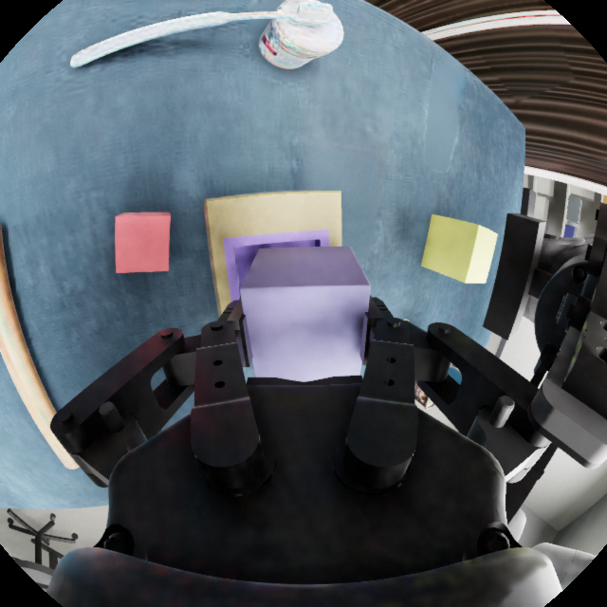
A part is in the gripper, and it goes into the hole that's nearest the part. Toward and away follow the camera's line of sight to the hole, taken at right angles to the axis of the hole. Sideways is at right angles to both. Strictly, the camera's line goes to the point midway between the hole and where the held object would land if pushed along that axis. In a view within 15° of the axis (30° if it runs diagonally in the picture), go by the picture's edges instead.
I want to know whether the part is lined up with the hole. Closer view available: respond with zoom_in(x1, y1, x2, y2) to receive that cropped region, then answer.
zoom_in(210, 170, 420, 380)
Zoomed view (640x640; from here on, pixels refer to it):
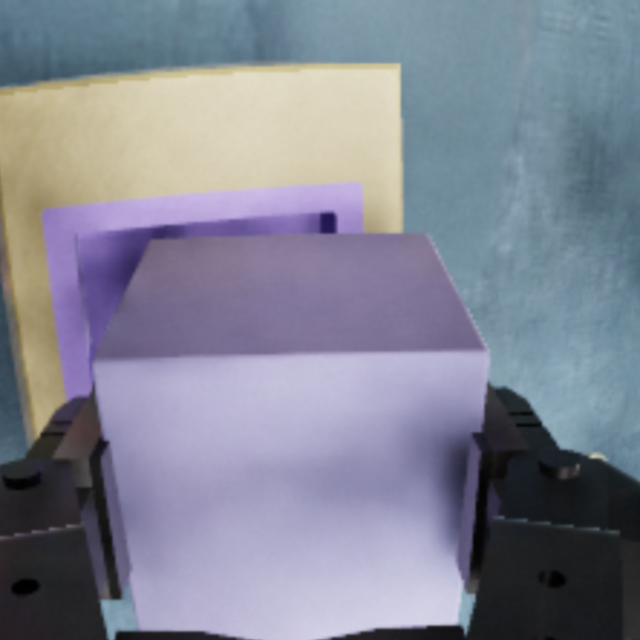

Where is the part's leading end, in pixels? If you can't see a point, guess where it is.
(292, 359)

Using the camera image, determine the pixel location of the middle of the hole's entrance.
(215, 347)

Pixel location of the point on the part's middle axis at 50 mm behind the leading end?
(294, 519)

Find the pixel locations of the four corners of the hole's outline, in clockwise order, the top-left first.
(73, 234), (336, 211), (340, 446), (105, 475)

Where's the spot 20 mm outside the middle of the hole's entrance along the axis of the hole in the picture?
(229, 382)

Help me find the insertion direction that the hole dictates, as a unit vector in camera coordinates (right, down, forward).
[-0.20, -0.38, 0.90]

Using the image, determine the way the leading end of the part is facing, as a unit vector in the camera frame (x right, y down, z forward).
[0.00, -0.49, 0.87]

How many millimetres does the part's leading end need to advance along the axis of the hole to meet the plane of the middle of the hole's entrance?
10 mm

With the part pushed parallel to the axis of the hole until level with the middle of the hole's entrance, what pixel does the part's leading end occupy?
(282, 343)

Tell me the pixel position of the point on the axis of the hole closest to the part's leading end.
(221, 363)

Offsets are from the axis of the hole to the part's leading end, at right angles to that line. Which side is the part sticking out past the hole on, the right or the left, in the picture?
right

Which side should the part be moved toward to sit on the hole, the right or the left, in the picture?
left

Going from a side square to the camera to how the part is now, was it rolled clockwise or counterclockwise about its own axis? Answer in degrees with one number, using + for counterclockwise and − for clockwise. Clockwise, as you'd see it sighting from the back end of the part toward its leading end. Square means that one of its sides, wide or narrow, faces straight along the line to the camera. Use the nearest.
0.8

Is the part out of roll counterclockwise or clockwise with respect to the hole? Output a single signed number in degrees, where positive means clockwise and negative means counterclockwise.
0.2

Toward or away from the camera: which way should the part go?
Toward the camera

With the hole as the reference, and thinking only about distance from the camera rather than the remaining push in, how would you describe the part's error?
Further from the camera than the target

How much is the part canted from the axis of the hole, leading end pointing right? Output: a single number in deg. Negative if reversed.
13.5

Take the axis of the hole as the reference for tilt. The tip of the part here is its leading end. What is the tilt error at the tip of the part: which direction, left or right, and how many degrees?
Right, 13.5°

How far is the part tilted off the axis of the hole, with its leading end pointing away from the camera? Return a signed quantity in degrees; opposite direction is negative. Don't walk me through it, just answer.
-1.4
